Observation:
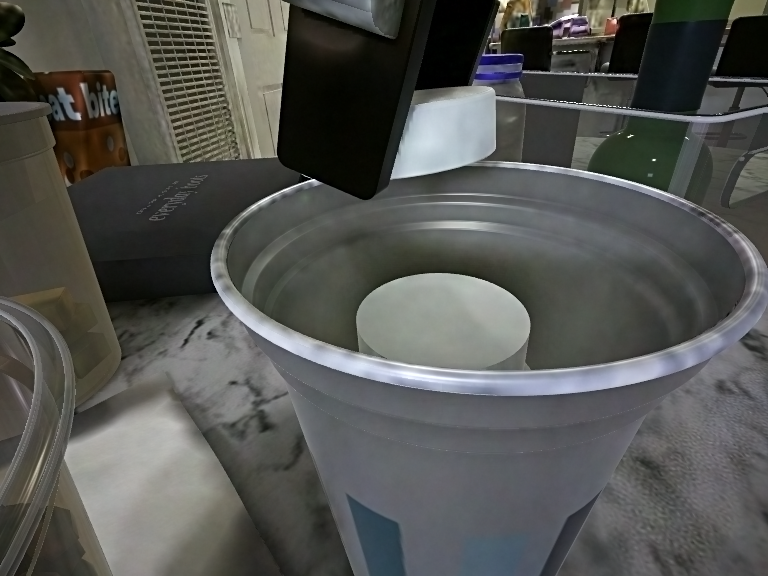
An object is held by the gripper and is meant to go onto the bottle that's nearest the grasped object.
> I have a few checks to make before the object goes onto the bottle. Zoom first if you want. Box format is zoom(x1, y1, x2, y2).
zoom(250, 80, 590, 420)
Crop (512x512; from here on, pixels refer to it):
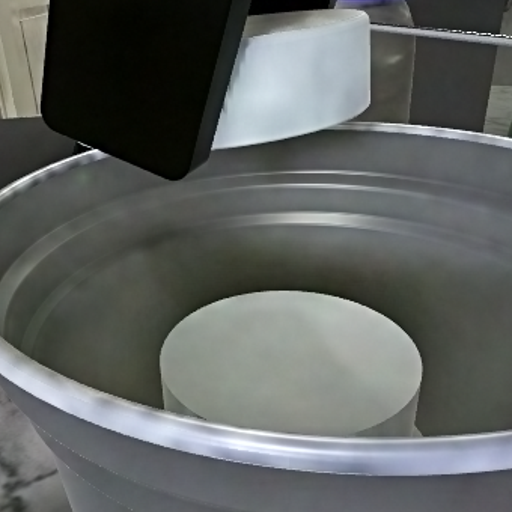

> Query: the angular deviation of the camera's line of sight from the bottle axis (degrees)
56

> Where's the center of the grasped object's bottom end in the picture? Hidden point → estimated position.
[219, 116]

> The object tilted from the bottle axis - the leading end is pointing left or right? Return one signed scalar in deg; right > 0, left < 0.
4

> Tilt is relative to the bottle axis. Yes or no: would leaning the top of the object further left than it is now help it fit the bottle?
no

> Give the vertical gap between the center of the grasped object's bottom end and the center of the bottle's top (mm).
32.2

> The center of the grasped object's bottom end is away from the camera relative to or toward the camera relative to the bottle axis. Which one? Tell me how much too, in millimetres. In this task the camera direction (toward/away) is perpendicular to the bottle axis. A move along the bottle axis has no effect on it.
20.1 mm away

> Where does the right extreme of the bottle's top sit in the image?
[420, 351]

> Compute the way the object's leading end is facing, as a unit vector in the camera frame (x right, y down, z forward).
[0.12, 0.87, 0.47]

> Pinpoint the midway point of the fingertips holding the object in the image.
[196, 121]

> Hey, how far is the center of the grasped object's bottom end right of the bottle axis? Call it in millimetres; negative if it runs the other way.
-10.6

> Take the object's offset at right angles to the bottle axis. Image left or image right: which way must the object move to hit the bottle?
Image right

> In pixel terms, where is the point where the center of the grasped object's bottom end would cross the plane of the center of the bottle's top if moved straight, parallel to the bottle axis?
[225, 291]

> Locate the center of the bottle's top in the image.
[287, 351]

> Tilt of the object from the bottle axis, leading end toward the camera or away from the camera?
toward
